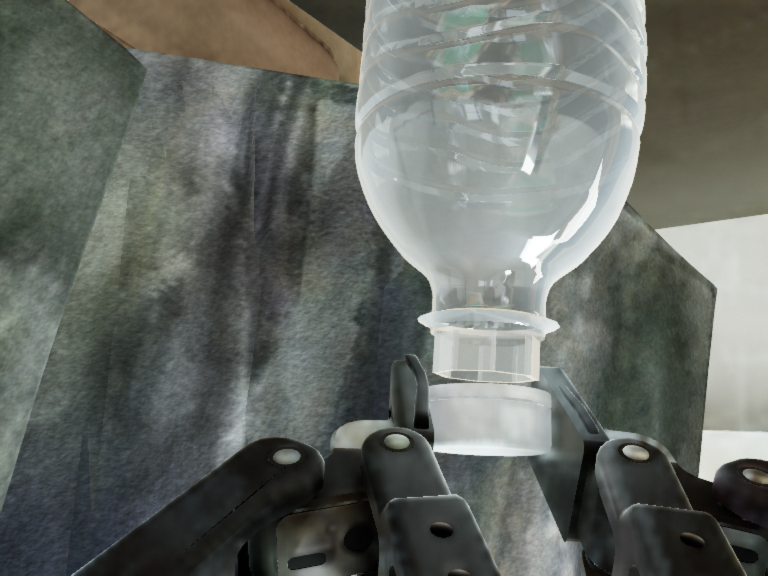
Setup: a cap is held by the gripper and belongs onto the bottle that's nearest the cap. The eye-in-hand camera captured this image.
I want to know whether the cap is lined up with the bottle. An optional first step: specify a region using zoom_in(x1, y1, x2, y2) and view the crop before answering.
zoom_in(350, 330, 550, 530)
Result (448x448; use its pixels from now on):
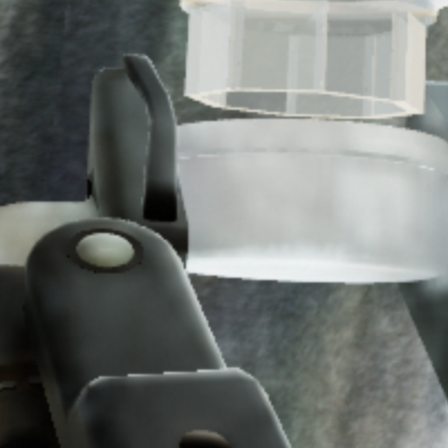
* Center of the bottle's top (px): (304, 104)
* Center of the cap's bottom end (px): (298, 142)
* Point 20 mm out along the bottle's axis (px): (296, 314)
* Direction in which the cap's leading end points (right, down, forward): [0.05, -0.96, 0.29]
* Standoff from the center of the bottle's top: 3.9 mm
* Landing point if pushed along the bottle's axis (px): (300, 102)
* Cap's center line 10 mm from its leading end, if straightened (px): (294, 248)
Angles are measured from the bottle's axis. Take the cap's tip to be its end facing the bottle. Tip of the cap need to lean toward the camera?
Yes
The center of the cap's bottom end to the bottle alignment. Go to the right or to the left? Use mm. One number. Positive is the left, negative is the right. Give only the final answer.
-0.4
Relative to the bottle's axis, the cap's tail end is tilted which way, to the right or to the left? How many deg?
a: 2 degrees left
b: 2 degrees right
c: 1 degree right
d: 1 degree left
b
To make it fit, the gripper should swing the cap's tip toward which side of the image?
Right
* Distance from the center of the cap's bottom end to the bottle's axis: 1.8 mm
